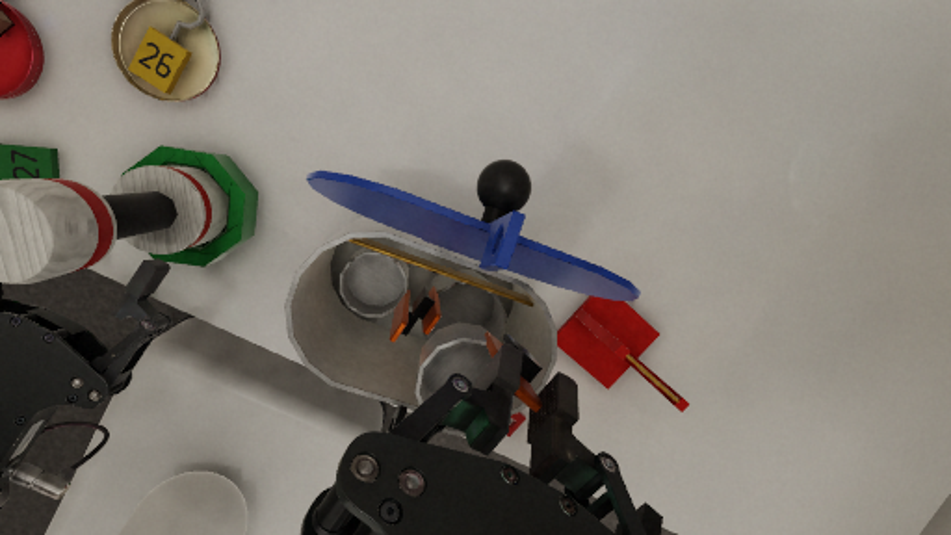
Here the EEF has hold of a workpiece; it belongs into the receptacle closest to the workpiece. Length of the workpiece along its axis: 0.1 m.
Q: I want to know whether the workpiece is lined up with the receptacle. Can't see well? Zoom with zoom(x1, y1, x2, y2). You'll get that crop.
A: zoom(270, 165, 640, 535)
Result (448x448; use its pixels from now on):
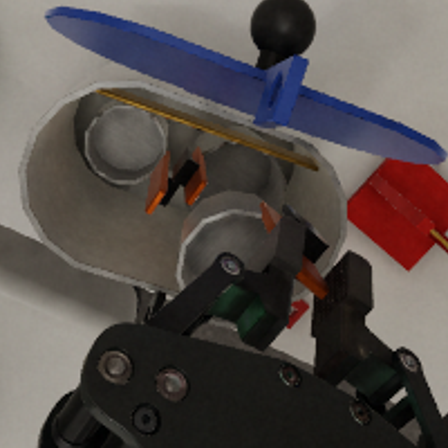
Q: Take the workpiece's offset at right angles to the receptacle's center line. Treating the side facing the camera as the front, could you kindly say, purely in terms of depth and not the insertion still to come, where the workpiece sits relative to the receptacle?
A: In front of it
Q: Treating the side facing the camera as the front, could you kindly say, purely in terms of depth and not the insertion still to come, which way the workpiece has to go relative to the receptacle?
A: Toward the back
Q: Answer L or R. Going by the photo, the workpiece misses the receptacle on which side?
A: L
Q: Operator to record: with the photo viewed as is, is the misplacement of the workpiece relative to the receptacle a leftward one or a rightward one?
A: Leftward
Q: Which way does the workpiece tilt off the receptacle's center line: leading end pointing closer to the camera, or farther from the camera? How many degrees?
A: 7° farther
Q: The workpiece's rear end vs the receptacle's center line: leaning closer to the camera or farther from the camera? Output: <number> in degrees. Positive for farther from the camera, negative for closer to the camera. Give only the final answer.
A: -7
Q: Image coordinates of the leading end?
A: [232, 243]
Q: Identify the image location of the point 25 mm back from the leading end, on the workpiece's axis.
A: [236, 260]
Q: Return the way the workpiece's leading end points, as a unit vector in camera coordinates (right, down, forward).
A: [-0.08, -0.08, 0.99]
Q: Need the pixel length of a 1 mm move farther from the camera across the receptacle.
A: 1.7
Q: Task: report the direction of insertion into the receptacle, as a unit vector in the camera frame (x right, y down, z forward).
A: [-0.11, -0.20, 0.97]
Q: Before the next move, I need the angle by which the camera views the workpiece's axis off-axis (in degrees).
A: 16
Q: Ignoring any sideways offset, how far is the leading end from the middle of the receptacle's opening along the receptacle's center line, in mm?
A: Hard to tell from this far: probably 46 to 81 mm. A closer look would help.
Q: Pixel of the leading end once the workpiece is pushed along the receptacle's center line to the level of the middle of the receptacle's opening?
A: [221, 189]
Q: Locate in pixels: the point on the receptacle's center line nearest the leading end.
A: [251, 244]
